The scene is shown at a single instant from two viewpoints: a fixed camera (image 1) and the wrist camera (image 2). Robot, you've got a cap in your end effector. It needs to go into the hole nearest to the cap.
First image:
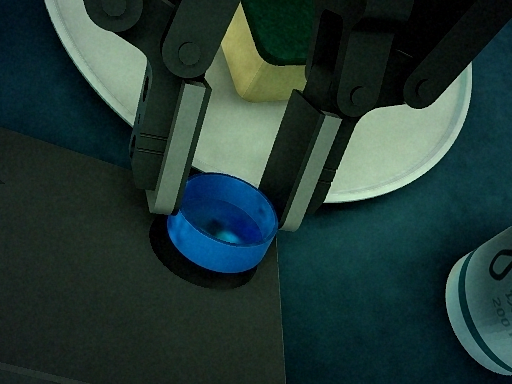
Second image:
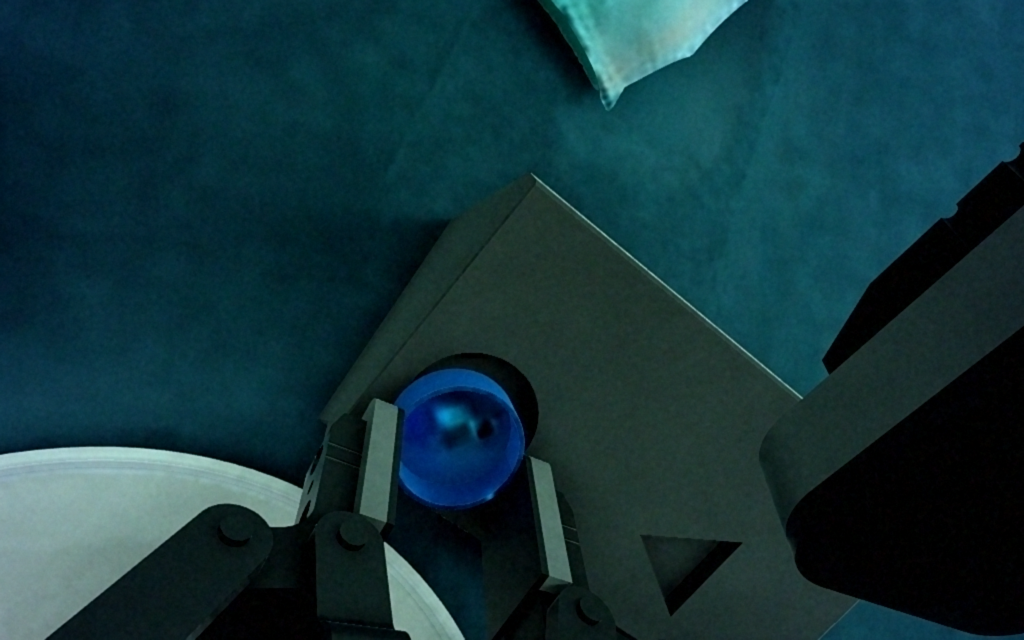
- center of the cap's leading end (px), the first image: (217, 233)
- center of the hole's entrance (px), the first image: (205, 246)
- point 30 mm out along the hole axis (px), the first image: (244, 163)
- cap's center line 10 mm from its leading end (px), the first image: (228, 209)
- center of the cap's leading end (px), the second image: (451, 428)
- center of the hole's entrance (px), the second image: (469, 417)
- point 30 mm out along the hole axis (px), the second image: (479, 484)
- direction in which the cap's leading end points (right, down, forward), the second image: [-0.20, -0.29, 0.94]
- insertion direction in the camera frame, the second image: [-0.12, -0.32, 0.94]
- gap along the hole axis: 0.27 cm
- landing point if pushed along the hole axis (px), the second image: (451, 423)
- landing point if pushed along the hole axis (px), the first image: (213, 240)

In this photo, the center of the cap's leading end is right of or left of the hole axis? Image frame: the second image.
left

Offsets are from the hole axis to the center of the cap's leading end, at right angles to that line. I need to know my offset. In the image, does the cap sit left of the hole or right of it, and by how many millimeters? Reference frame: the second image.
Left of it, 4.5 mm

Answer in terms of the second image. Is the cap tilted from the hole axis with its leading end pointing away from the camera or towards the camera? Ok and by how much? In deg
away, 1 degree

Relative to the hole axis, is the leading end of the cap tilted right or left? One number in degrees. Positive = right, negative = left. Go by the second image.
-5

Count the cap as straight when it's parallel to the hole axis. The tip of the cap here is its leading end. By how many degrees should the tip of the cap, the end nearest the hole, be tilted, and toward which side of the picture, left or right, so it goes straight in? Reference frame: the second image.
5° to the right

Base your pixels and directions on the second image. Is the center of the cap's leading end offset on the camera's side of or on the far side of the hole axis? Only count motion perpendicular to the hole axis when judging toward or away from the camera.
far side

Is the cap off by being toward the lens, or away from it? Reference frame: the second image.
Away from the lens, 0.9 mm.

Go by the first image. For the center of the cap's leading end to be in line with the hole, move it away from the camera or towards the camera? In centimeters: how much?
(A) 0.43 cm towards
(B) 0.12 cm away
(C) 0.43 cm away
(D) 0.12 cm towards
A

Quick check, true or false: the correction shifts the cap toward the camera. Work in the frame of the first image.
True
